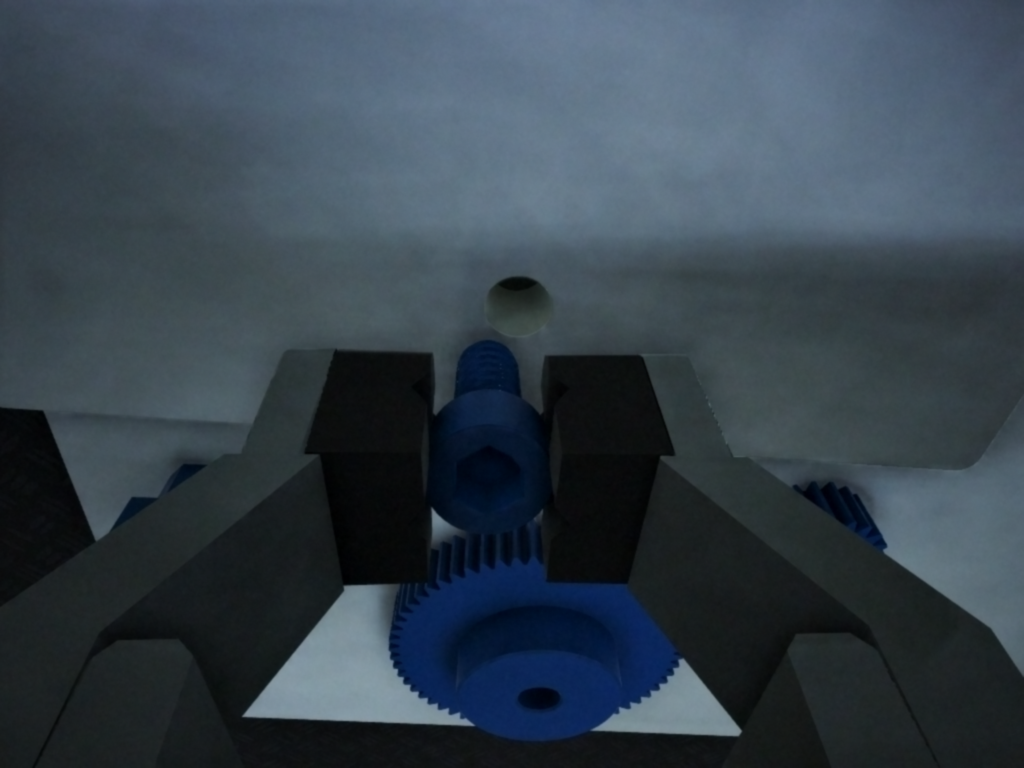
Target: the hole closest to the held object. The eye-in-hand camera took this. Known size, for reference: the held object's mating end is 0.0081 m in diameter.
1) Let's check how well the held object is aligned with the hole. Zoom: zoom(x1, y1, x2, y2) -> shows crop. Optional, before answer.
zoom(300, 160, 730, 590)
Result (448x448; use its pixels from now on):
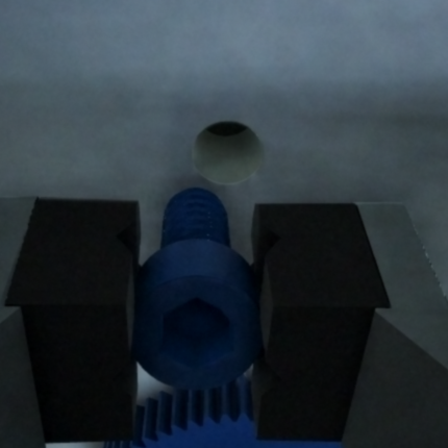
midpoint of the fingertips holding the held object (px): (195, 244)
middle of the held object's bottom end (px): (195, 217)
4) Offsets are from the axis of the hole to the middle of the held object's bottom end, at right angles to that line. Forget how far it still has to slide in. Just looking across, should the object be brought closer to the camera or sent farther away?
closer
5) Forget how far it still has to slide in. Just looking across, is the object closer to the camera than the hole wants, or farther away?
farther away
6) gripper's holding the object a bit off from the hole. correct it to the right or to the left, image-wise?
to the right
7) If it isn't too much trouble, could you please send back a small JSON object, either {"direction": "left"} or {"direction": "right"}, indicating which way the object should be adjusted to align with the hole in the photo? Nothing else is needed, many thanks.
{"direction": "right"}
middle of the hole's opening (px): (227, 154)
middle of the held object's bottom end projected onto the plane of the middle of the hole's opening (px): (196, 201)
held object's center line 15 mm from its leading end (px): (196, 271)
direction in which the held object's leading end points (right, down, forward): [-0.04, -0.41, 0.91]
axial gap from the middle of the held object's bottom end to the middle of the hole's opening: 3.9 mm
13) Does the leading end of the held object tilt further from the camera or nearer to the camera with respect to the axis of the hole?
further
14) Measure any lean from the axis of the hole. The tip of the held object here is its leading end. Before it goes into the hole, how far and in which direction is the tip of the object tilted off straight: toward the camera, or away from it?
11° away from the camera
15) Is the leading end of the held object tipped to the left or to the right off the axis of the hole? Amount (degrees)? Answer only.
1° left
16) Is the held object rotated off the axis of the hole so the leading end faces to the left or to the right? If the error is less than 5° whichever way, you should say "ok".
ok
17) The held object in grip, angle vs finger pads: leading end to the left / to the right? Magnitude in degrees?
1° right
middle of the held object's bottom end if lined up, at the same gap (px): (227, 170)
